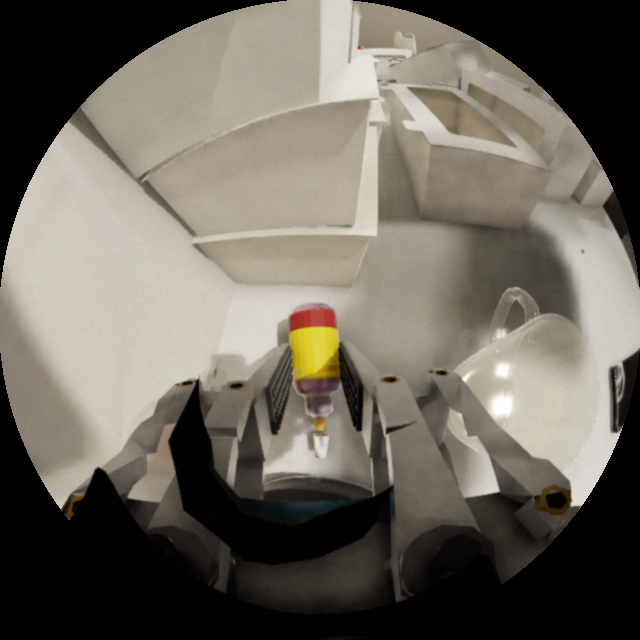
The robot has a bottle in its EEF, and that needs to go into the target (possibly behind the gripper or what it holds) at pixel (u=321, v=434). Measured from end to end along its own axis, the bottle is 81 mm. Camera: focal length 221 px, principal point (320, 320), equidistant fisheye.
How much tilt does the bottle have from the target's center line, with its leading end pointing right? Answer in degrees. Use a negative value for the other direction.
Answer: +5.2
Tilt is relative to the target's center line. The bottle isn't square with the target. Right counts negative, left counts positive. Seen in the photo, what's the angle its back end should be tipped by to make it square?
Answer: -5.2°
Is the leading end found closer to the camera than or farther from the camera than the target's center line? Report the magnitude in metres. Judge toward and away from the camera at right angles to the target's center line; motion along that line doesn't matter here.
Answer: Hard to tell from this view: somewhere between 0.0110 m closer and 0.0010 m farther. A closer look or another angle would help.
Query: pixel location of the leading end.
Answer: (321, 429)
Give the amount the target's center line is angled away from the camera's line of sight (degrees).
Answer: 75.0 degrees
